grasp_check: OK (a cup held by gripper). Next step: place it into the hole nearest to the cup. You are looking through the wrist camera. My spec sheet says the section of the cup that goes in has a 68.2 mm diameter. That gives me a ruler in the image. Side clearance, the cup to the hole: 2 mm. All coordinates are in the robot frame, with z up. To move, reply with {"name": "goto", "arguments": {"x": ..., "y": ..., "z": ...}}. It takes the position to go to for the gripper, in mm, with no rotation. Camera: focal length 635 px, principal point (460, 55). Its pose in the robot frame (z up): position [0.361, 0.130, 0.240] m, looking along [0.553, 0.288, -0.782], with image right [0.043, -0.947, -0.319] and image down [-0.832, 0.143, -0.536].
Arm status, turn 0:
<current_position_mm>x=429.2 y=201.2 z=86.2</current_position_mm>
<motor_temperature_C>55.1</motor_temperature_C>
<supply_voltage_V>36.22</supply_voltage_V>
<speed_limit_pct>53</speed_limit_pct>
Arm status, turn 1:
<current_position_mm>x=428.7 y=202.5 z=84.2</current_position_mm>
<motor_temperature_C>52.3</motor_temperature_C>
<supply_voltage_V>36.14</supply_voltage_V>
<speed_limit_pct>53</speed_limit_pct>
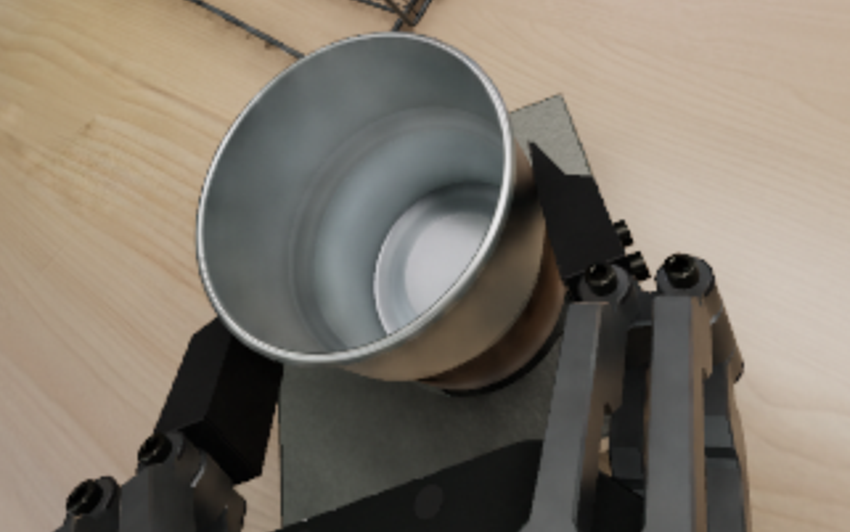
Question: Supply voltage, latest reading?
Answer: 36.14 V

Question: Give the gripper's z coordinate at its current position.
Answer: 84.2 mm

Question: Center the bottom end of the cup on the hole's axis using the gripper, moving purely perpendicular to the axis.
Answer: {"name": "goto", "arguments": {"x": 429.3, "y": 202.3, "z": 84.2}}

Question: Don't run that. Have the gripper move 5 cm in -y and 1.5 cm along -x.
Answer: {"name": "goto", "arguments": {"x": 413.7, "y": 152.5, "z": 84.2}}
